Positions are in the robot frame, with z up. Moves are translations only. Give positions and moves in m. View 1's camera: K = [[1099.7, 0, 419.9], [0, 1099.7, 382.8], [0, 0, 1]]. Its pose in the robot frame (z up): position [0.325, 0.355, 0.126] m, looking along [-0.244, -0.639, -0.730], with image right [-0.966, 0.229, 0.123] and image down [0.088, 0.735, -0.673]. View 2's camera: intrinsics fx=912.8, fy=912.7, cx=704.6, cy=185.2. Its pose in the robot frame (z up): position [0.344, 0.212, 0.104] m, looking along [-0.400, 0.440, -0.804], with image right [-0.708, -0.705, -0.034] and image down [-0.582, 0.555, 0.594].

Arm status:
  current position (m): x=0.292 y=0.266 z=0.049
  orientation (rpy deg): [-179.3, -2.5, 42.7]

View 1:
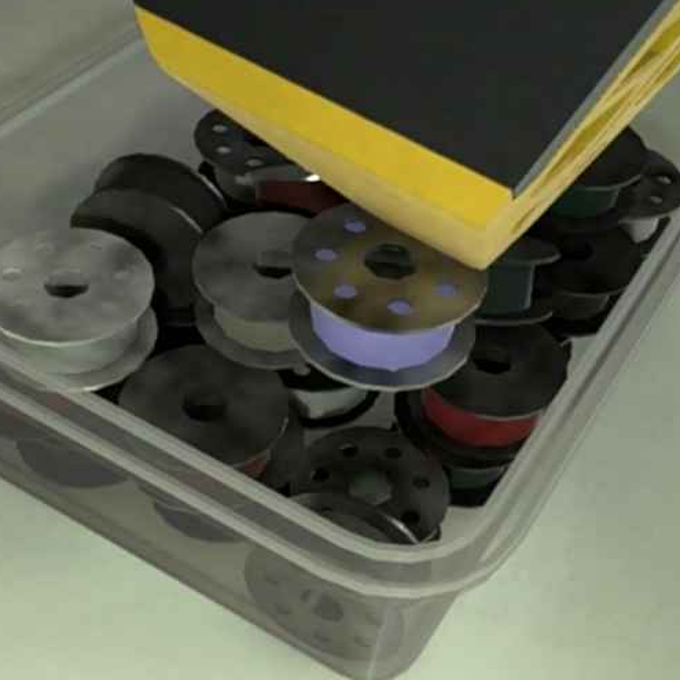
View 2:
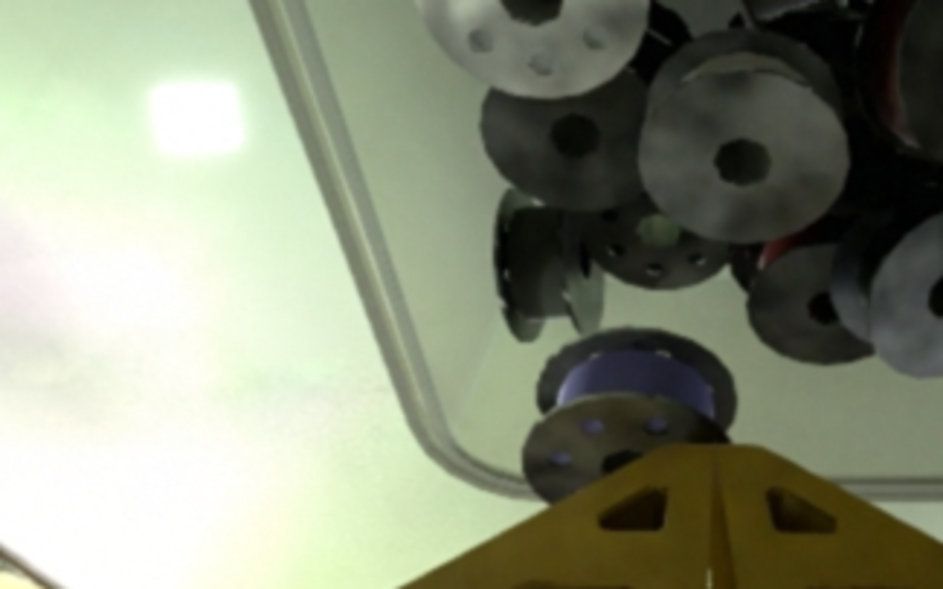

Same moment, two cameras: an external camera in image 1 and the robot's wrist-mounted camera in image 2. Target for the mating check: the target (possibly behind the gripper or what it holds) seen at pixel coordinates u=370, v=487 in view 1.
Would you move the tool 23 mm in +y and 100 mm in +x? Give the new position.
x=0.392 y=0.289 z=0.049
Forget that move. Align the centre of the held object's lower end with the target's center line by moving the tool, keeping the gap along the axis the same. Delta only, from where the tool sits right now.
x=-0.001 y=0.001 z=0.000
